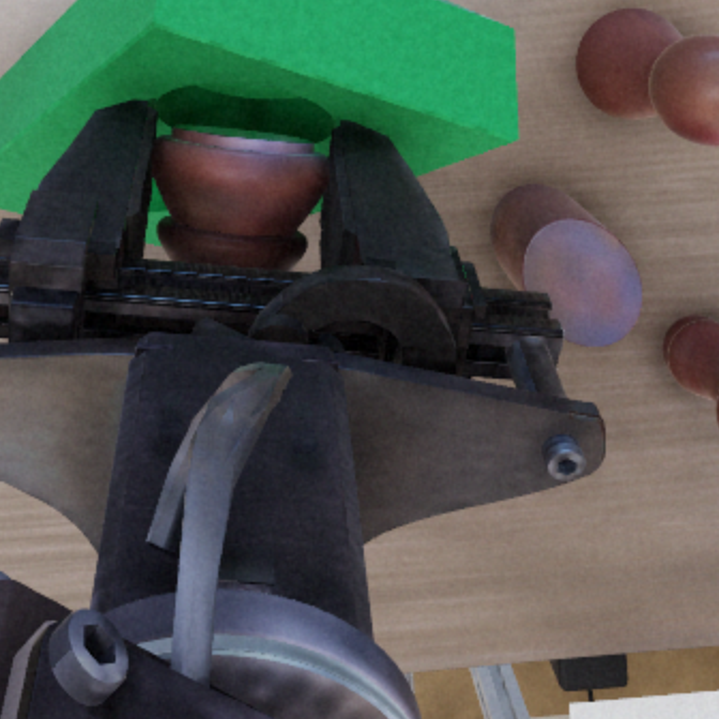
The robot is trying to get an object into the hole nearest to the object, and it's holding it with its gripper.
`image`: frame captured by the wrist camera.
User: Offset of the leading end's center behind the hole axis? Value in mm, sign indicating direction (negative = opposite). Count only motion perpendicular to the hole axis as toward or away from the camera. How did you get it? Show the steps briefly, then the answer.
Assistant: Leading end at (243, 133), hole at (244, 118)
Gap along the axis ≈ 5.9 mm
Pushed straight in, it lands at (246, 104)
Its miss has a component of 14.9 px toward the viewer
Scale that way ≈ 1.81 px/mm
Offset = 14.9 / 1.81 = 8.2 mm
So: -8.2

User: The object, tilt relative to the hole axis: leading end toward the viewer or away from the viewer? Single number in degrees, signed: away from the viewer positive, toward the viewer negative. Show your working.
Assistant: If it were straight, the object would be seen about 71° from end-on
It's seen about 93° from end-on
Its tail end leans 93 - 71 = 22° away from the viewer, so its leading end points toward the viewer
So: -22

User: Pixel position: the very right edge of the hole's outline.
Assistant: (334, 129)

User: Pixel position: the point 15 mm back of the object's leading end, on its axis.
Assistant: (234, 214)

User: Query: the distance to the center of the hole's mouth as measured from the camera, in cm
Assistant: 20.6 cm

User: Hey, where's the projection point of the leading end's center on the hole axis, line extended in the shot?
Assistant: (241, 147)
